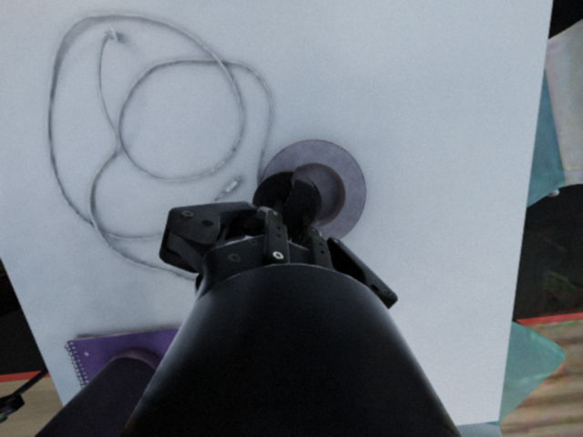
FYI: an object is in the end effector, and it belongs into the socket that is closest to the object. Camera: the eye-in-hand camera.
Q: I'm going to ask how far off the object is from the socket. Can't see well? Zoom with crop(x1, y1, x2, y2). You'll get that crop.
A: crop(220, 140, 410, 330)
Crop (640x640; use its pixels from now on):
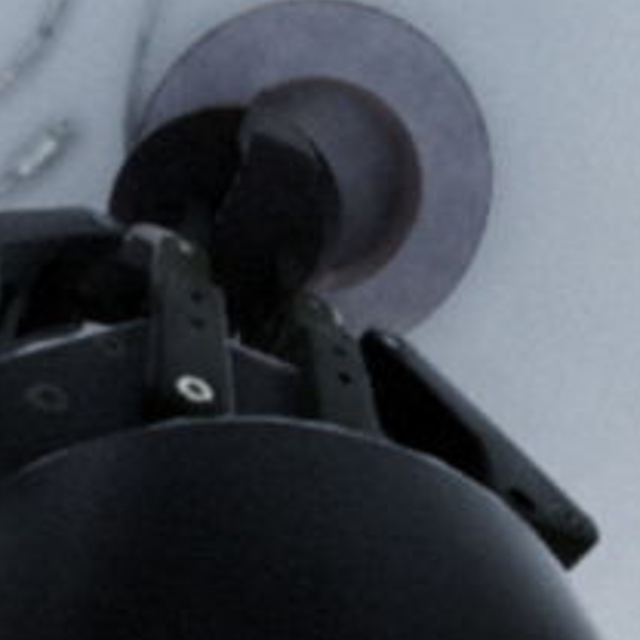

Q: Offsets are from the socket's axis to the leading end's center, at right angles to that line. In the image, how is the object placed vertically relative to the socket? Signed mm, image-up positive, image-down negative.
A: -7.6 mm

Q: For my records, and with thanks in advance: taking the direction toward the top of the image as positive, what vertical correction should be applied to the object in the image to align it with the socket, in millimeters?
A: +7.6 mm

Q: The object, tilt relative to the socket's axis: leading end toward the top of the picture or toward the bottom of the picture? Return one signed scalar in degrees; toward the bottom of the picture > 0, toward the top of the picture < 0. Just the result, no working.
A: -11

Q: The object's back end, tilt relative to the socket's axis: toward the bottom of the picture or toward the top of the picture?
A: down

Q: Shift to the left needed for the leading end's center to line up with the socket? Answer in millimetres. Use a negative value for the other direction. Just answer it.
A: -30.7

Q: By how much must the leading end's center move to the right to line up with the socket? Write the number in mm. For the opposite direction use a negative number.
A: +30.7

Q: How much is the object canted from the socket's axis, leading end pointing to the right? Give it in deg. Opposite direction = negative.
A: 0

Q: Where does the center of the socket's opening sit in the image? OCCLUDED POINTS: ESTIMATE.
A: (312, 190)

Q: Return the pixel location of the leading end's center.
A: (225, 214)

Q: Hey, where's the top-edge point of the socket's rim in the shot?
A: (314, 75)

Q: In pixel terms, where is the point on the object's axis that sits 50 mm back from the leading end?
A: (226, 270)

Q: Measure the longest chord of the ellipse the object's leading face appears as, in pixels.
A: 224 px

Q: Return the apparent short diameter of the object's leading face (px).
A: 211 px

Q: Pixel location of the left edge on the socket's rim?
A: (201, 190)

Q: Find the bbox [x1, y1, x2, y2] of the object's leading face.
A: [113, 100, 337, 312]

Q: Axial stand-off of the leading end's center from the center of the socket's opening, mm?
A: Unclear when looking along the axis: probably 0 to 18 mm. A look from the side would settle it.

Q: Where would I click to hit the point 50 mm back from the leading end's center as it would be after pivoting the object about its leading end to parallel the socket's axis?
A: (224, 235)

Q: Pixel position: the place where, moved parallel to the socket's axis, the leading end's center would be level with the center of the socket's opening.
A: (225, 211)
